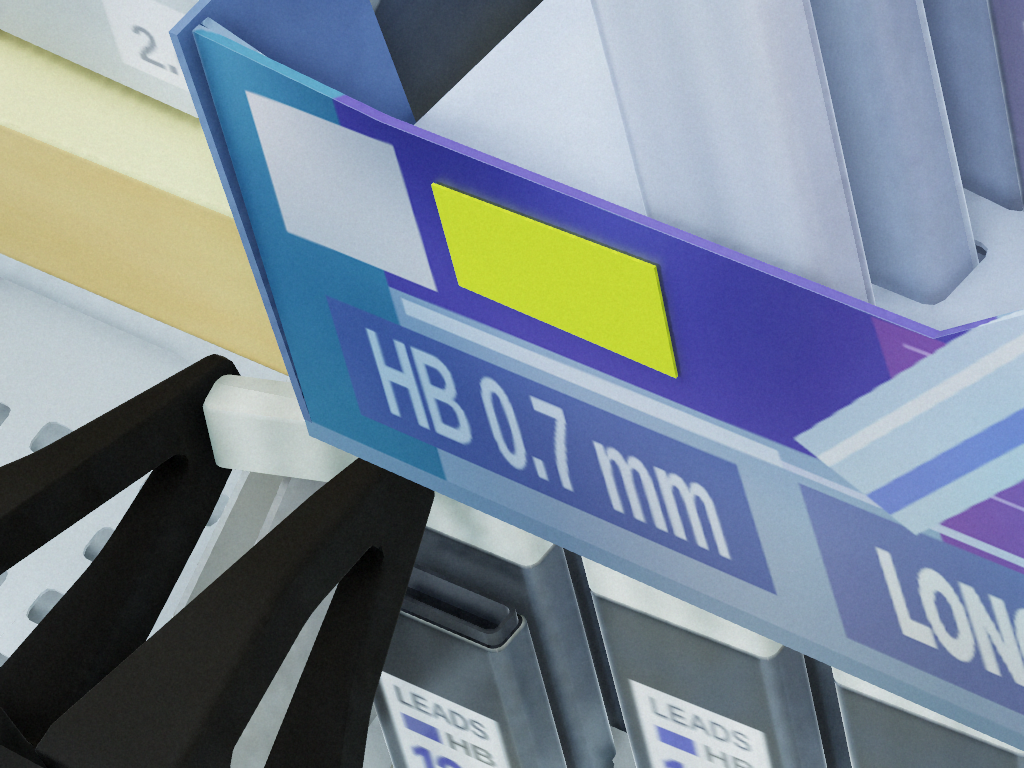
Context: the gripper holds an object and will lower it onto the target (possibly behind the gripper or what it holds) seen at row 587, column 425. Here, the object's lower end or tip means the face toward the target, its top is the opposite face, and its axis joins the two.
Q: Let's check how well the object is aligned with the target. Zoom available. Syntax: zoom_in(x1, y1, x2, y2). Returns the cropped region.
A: zoom_in(180, 298, 650, 768)
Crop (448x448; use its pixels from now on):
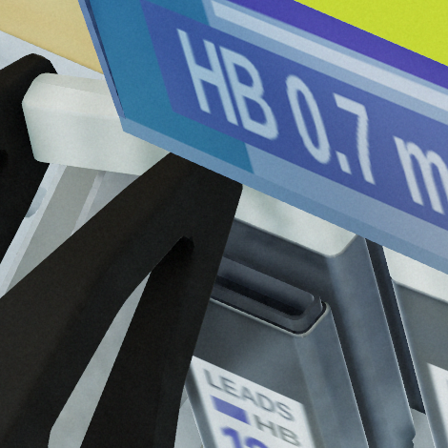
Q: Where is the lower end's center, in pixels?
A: (136, 157)
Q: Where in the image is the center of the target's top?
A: (234, 276)
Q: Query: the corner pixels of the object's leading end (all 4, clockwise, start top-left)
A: (50, 127), (242, 152), (224, 188), (30, 162)
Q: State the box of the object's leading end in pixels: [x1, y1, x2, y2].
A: [30, 127, 242, 188]
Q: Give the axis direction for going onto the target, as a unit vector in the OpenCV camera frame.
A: [0.18, 0.71, 0.68]
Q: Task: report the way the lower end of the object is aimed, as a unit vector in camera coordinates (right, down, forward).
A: [0.12, 0.75, 0.65]
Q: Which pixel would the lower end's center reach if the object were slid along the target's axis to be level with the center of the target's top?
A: (162, 243)
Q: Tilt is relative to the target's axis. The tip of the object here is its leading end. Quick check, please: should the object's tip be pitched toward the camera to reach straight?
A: No
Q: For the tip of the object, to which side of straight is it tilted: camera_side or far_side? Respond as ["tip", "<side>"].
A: ["tip", "camera_side"]
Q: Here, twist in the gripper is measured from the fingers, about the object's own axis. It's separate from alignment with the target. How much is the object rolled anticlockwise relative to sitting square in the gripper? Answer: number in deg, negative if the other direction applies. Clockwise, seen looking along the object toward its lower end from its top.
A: 20
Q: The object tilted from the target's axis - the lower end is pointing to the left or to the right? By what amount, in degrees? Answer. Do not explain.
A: left, 4°
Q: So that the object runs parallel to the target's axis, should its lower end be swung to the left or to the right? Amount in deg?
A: right, 4°
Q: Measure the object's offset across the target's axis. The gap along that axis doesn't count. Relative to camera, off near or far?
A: Far
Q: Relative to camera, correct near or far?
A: Near
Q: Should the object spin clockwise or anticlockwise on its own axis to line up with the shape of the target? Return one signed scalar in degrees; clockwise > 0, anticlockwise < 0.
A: 18
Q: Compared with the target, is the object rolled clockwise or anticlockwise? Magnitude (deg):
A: anticlockwise, 18°
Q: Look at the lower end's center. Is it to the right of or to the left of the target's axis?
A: left
